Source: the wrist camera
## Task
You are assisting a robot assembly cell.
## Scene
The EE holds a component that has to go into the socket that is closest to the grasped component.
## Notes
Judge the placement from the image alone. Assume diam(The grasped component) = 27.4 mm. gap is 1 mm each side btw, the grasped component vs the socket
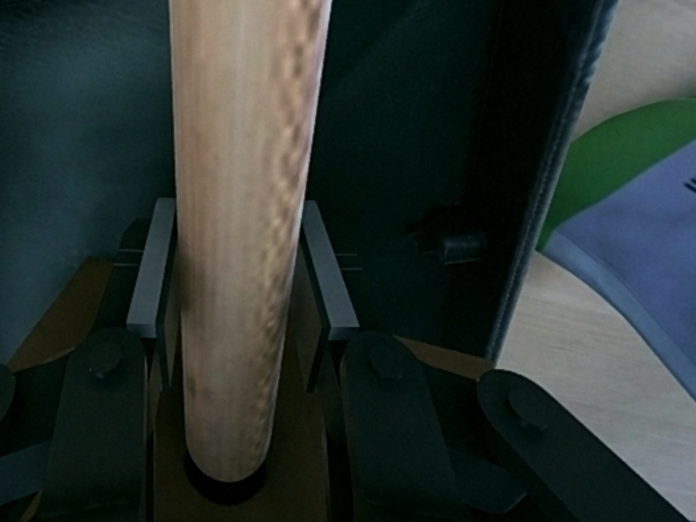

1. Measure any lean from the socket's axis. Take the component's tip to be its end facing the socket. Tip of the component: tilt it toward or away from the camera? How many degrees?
Away, 4.5°
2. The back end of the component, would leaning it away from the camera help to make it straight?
No
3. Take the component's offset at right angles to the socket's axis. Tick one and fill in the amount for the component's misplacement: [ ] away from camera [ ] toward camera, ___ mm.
Away from camera, 3 mm
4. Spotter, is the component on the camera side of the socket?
No
